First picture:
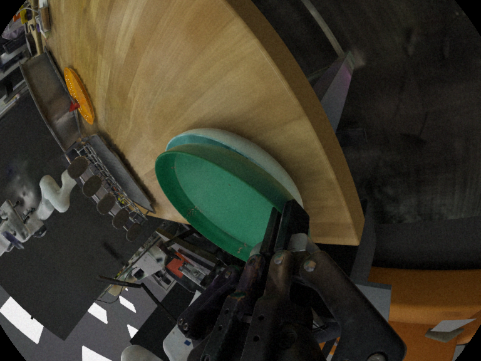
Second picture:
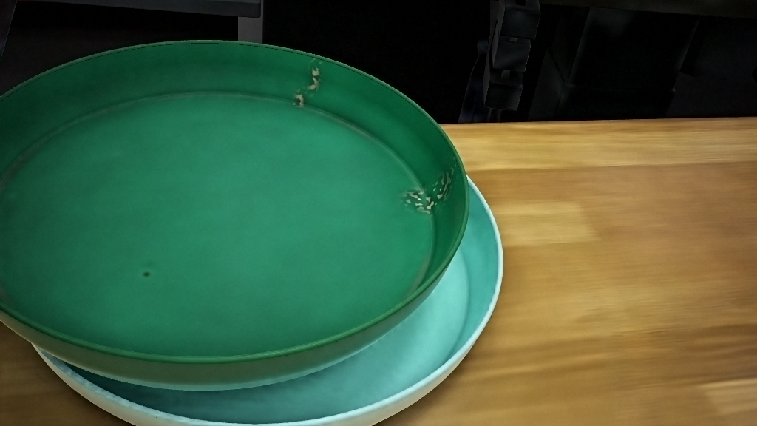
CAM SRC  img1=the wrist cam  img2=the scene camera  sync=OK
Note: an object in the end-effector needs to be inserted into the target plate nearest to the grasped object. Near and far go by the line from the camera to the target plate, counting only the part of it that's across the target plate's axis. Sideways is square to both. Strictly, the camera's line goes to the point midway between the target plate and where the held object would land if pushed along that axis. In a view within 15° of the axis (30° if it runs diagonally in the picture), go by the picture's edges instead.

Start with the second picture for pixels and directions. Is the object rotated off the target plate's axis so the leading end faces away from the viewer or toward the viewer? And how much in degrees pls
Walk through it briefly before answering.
If it were straight, the object would be seen about 49° from end-on
It's seen about 50° from end-on
Its back end leans 50 - 49 = 1° away from the viewer, so its leading end points toward the viewer
=> Toward, 1°

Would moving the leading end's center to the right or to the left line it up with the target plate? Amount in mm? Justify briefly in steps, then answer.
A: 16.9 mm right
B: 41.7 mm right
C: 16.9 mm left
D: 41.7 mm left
Leading end at (218, 213), target plate at (263, 223)
Gap along the axis ≈ 2.2 mm
Pushed straight in, it lands at (218, 218)
Its miss has a component of 45.2 px to the left
Scale that way ≈ 2.68 px/mm
Offset = 45.2 / 2.68 = 16.9 mm
=> A

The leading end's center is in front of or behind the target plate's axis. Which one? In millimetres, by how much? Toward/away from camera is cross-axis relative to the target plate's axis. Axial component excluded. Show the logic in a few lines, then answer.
The second picture: leading end at (218, 213), target plate at (263, 223)
The first picture: leading end at (234, 208), target plate at (224, 204)
Let g be the gap along the axis, d the offset away from the second picture's camera, and s the offset to the right in the second picture
s ≈ -16.9 mm
In the second picture it looks 3.0 mm out along the axis: 0.75 g + 0.66 d + 0.02 s = 3.0
In the first picture it looks 10.9 mm across the axis (right is positive): 0.86 d - 0.51 s = 10.9
Solving: g = 2.1 mm, d = 2.7 mm
=> Behind, 2.7 mm
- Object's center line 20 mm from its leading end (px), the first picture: (224, 222)
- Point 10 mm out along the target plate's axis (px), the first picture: (219, 210)
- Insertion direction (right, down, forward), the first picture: [0.53, -0.66, 0.54]
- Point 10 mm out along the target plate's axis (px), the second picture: (263, 202)
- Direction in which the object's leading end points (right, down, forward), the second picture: [-0.11, 0.77, 0.63]
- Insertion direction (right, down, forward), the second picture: [-0.11, 0.76, 0.64]
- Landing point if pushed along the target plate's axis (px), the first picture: (235, 206)

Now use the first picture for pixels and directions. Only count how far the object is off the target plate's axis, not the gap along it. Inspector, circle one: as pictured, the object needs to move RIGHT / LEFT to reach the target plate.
Left

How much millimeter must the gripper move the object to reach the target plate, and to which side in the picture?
11.3 mm to the left

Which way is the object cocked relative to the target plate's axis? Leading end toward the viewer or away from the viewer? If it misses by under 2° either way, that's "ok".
ok
